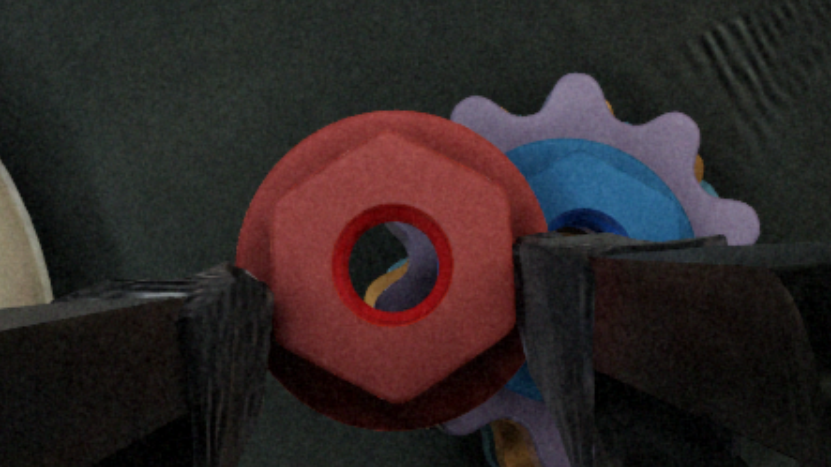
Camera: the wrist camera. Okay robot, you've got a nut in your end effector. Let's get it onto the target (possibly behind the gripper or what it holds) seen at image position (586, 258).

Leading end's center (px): (394, 267)
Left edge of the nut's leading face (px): (236, 266)
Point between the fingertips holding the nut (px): (394, 285)
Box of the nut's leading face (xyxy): [236, 112, 551, 430]
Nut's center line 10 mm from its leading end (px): (393, 265)
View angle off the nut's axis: 1.7°
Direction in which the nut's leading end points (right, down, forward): [-0.03, 0.17, 0.98]
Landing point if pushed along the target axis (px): (389, 278)
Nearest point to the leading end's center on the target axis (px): (608, 246)
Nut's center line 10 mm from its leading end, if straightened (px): (398, 259)
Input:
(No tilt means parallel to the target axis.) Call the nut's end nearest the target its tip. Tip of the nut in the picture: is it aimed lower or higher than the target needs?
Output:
higher
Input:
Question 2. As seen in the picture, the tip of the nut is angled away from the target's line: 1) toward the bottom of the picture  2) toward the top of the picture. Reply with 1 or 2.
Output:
2
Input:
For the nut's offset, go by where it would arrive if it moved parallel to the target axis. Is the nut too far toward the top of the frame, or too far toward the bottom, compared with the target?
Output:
Too far toward the bottom
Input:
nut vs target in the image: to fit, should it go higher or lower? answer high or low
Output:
high
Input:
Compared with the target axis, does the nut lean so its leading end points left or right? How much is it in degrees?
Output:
Right, 3.4°
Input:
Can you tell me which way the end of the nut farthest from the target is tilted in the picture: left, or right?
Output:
Left
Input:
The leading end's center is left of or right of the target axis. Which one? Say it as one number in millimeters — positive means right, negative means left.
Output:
-23.9
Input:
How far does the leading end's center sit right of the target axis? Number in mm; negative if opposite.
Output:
-23.9
